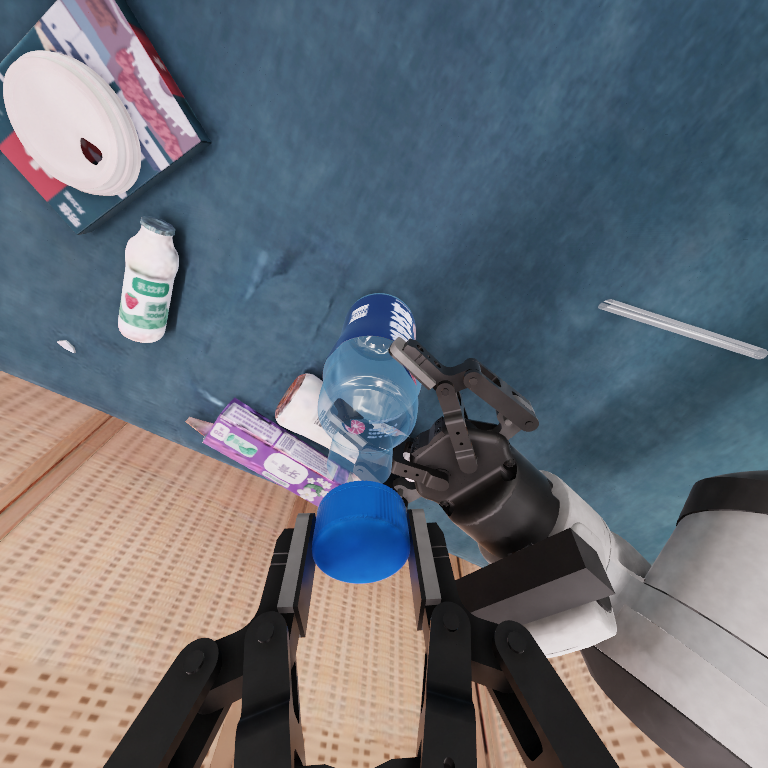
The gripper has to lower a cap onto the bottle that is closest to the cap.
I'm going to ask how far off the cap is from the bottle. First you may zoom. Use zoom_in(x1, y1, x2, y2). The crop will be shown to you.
zoom_in(280, 380, 480, 580)
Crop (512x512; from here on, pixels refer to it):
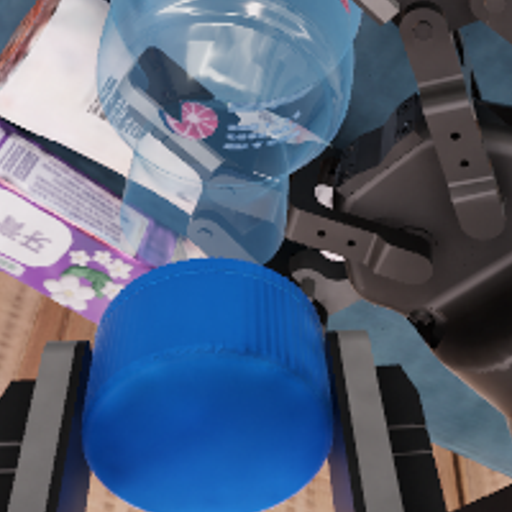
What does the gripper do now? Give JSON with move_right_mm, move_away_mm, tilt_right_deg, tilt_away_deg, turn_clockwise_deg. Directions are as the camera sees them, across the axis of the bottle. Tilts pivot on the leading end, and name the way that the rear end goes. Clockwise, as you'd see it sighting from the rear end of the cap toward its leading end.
{"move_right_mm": -4.4, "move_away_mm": -2.7, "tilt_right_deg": -4, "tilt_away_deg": 9, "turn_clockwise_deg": 0}
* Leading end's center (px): (210, 343)
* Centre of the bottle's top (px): (202, 225)
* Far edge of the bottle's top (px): (195, 279)
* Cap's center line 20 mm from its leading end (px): (208, 444)
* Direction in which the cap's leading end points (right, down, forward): [-0.05, -0.43, 0.90]
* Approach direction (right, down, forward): [0.05, -0.55, 0.83]
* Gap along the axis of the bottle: 2.44 cm
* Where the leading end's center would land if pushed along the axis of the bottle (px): (222, 237)
